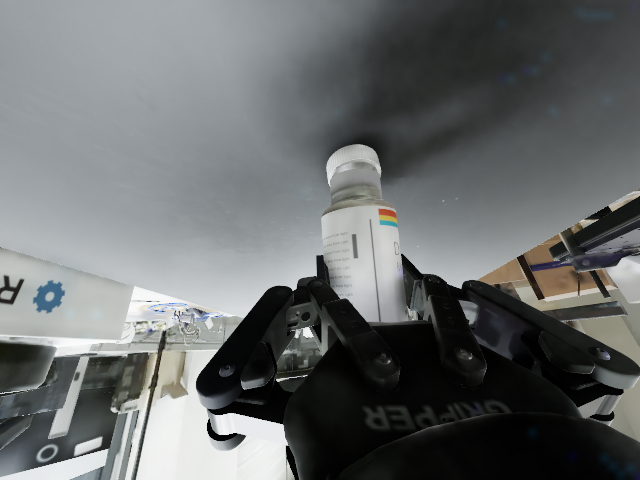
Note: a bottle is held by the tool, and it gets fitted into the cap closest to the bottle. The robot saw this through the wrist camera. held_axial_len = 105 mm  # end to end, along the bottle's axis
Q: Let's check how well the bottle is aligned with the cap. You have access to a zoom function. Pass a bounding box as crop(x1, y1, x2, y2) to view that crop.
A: crop(240, 80, 540, 380)
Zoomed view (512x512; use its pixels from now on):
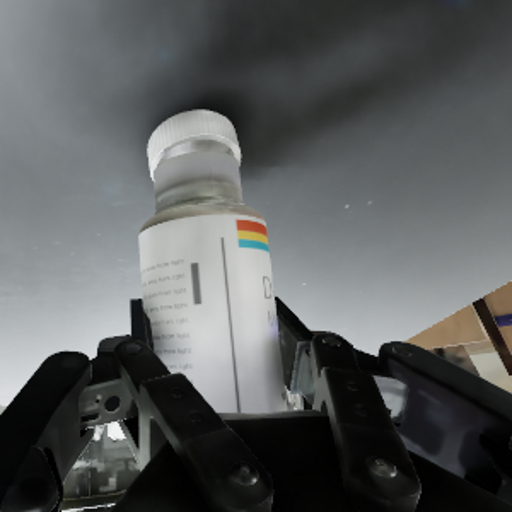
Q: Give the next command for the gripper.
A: Tilt the bottle's back end 5 deg right and 15 deg toward the camera, pivoting on its leading end. Move the bottle 8.1 mm away from the camera. Then slide it straight in.
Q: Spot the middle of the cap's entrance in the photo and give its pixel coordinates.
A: (195, 168)
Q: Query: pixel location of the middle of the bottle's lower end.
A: (195, 170)
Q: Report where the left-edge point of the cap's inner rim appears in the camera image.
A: (156, 177)
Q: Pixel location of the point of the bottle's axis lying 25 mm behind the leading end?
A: (200, 229)
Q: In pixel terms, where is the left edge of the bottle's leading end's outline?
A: (154, 176)
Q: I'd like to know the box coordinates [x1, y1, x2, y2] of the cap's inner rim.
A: [155, 139, 235, 192]
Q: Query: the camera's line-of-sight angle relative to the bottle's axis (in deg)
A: 67
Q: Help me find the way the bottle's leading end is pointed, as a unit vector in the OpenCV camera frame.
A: [-0.06, -0.98, 0.16]
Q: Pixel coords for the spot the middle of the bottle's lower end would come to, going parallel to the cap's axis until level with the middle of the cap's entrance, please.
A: (192, 156)
